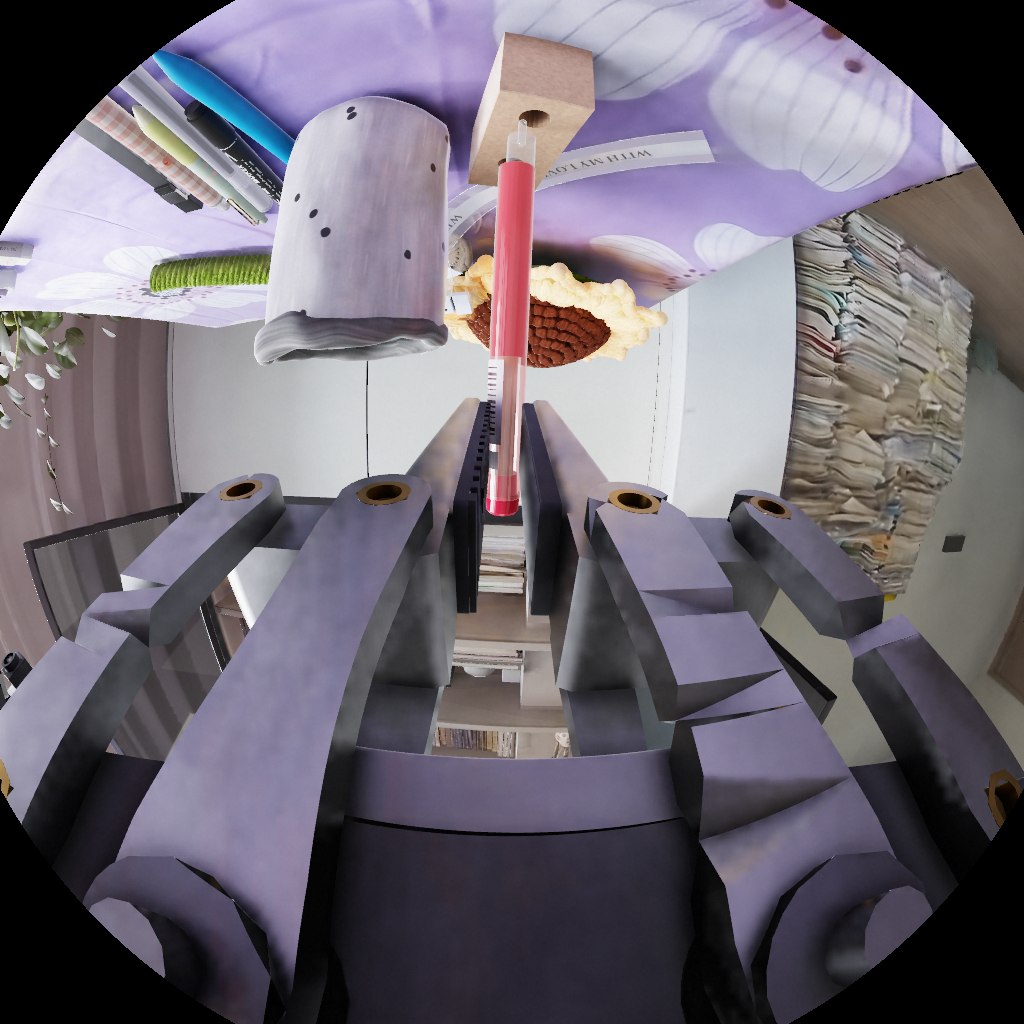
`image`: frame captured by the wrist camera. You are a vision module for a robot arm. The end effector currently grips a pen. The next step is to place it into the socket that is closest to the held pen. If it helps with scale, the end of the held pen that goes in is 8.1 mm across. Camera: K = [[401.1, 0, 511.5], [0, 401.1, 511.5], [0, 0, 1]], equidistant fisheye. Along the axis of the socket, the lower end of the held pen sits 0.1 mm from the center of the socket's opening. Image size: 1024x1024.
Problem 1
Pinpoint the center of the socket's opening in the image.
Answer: (535, 119)
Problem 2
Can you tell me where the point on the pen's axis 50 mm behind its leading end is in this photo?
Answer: (515, 263)
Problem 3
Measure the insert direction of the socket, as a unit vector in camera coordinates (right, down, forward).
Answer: [0.04, -0.96, -0.28]
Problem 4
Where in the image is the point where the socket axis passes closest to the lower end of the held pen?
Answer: (535, 119)
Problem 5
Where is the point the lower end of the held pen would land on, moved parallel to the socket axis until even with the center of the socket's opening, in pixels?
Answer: (522, 119)
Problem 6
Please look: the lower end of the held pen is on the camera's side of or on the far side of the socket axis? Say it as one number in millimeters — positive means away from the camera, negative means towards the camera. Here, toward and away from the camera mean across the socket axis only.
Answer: 0.6
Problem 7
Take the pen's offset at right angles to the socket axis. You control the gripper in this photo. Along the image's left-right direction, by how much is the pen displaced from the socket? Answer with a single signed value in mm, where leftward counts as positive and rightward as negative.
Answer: +3.5 mm
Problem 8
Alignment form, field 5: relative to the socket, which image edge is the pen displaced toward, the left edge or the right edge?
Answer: Left edge
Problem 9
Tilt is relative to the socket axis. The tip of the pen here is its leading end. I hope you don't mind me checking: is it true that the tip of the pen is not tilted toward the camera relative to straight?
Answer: No
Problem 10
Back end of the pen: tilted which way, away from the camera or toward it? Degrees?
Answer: Away from the camera, 4°
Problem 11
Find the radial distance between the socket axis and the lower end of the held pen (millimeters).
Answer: 3.6 mm
